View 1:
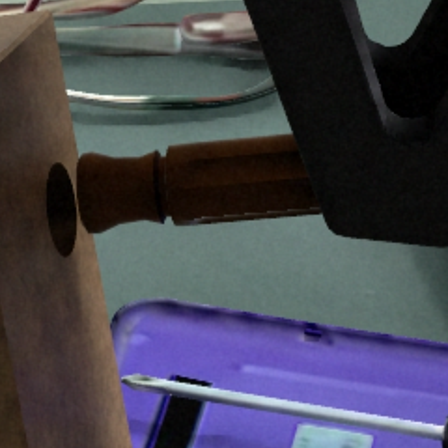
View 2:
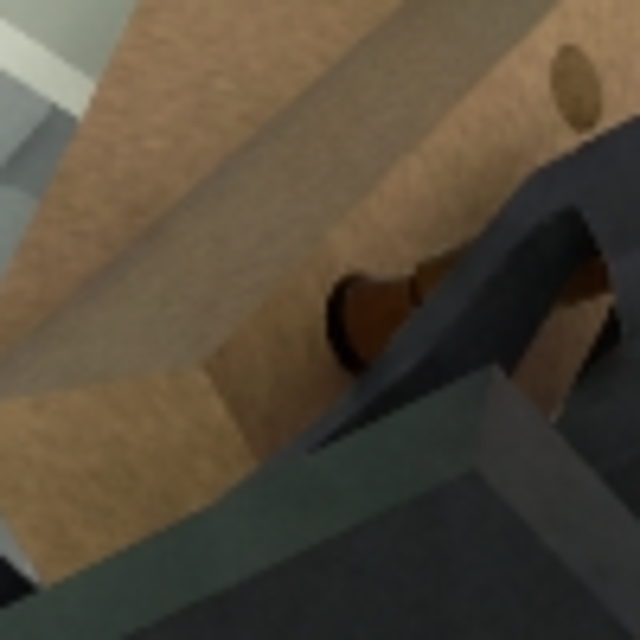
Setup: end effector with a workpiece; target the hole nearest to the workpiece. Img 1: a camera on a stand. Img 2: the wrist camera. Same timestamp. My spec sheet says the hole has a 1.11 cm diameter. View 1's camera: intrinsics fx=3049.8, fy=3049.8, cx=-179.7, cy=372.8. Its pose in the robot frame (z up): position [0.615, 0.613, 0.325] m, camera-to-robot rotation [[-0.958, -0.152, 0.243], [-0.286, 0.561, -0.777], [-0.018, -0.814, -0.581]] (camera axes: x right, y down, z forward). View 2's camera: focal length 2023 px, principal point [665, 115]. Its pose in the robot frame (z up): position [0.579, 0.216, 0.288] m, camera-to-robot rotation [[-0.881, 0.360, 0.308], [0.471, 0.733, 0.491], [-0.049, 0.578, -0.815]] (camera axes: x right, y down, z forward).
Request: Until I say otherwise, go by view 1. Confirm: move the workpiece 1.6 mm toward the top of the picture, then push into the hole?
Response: No. That move goes the wrong way. Tilt the workpiece's back end 7 degrees toward the viewer, pivoting on its leading end. Shift the workpiece 1.6 mm toward the bottom of the picture. Then guide it straight in.
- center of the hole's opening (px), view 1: [61, 209]
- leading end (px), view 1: [83, 193]
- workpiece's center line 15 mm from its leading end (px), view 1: [211, 182]
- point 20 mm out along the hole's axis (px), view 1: [228, 193]
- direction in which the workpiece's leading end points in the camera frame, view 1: [-0.96, 0.07, 0.27]
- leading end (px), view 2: [373, 325]
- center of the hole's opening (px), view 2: [362, 325]
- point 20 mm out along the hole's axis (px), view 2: [519, 296]
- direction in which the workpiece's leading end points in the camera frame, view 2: [-0.80, 0.31, 0.51]
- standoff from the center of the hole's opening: 2.7 mm
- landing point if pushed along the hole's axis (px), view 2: [352, 329]
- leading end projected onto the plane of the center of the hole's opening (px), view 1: [60, 196]
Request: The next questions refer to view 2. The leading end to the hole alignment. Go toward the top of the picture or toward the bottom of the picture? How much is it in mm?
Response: 0.2 mm up
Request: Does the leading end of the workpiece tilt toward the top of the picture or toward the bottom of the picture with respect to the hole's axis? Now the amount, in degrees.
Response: 7 degrees down
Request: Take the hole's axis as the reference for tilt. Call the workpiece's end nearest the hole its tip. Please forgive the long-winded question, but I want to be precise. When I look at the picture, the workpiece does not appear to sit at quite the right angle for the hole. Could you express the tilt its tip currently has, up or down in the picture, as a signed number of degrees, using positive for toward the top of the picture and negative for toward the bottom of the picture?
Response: -7°
